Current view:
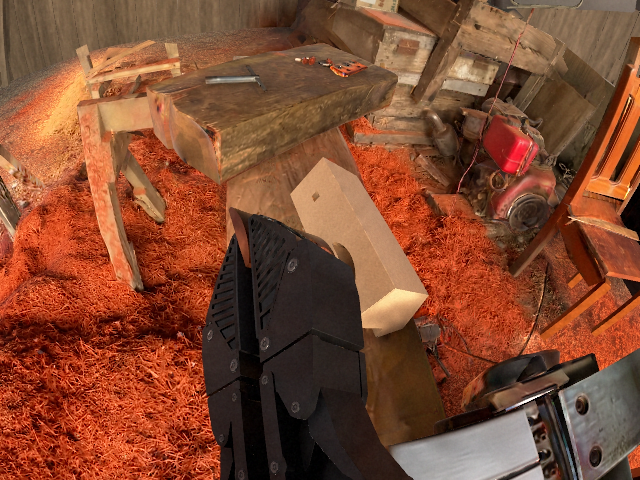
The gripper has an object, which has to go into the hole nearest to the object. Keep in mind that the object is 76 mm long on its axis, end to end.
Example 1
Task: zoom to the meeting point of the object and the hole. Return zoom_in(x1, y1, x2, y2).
zoom_in(210, 170, 490, 450)
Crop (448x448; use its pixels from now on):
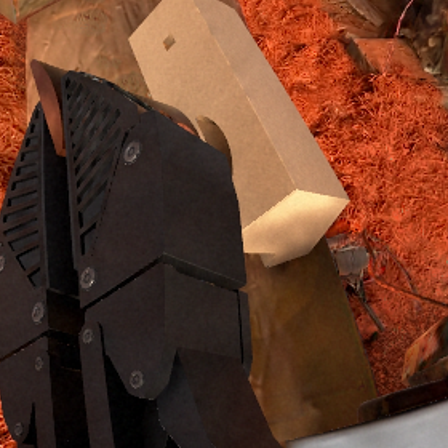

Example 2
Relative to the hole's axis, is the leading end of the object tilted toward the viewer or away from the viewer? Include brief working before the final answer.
Leading end at [193, 138]
50 mm back along its center line: [106, 114]
If it were straight, that would be at [92, 110]
The difference has a component of 13.3 px toward the viewer
At about 1.72 px/mm, that's 13.3 / 1.72 = 7.7 mm
Its tail end leans asin(7.7 / 50) = 9° that way, so its leading end points away from the viewer
Final answer: Away

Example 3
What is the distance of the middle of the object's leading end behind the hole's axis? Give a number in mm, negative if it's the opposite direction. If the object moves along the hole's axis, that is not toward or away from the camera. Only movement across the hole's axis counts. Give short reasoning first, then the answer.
Leading end at [193, 138], hole at [217, 143]
Gap along the axis ≈ 26.0 mm
Pushed straight in, it lands at [233, 149]
Its miss has a component of 17.1 px toward the viewer
Scale that way ≈ 1.71 px/mm
Offset = 17.1 / 1.71 = 10.0 mm
Final answer: -10.0
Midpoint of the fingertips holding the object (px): [86, 110]
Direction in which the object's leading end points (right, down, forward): [0.59, 0.19, 0.78]
